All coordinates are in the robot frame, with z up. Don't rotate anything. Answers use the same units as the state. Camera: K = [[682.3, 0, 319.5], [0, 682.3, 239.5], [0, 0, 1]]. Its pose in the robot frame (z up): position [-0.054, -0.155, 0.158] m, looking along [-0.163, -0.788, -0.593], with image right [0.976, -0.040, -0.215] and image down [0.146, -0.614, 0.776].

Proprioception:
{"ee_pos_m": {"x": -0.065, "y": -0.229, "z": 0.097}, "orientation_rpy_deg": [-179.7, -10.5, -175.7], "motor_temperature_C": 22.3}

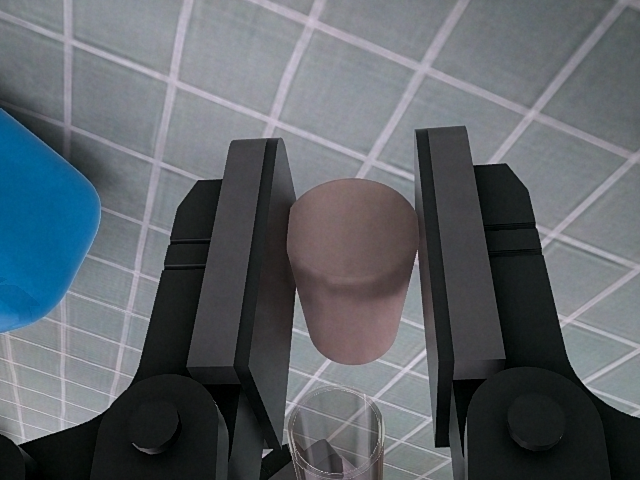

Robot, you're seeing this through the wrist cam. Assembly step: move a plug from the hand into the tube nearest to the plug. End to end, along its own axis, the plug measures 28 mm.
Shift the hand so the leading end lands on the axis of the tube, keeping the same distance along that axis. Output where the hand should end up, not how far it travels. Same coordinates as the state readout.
{"x": -0.067, "y": -0.229, "z": 0.106}
